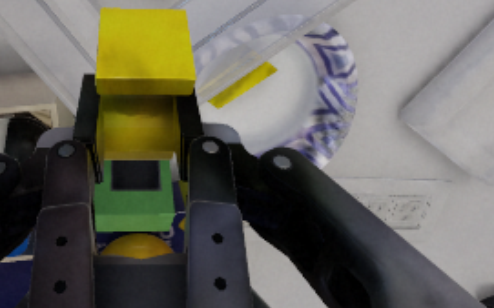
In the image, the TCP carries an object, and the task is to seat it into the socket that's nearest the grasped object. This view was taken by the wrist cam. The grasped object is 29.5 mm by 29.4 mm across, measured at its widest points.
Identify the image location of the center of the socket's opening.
(135, 166)
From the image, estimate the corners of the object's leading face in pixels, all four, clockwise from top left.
(104, 99), (167, 99), (172, 160), (101, 160)
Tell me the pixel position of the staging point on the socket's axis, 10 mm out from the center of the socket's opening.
(136, 159)
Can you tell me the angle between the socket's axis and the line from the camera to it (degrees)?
25°
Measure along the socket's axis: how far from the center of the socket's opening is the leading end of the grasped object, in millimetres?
Can't tell exactly from this far: probably 70 to 96 mm. A closer look would help.
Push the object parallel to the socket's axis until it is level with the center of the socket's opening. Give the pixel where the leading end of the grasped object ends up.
(128, 203)
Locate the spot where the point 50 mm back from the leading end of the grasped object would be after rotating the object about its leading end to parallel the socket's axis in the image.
(144, 49)
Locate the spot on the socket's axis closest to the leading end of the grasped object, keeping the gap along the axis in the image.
(145, 84)
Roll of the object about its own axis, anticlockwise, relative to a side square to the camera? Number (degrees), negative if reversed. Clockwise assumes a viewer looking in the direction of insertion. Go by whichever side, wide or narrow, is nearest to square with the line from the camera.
+6
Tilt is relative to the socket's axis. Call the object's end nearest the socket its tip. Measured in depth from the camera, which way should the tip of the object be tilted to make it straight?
Toward the camera
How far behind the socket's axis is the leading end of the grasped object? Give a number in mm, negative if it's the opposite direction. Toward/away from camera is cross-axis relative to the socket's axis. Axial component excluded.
-25
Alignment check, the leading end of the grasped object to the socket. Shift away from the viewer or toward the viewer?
away
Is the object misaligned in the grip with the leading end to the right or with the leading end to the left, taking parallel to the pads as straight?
left
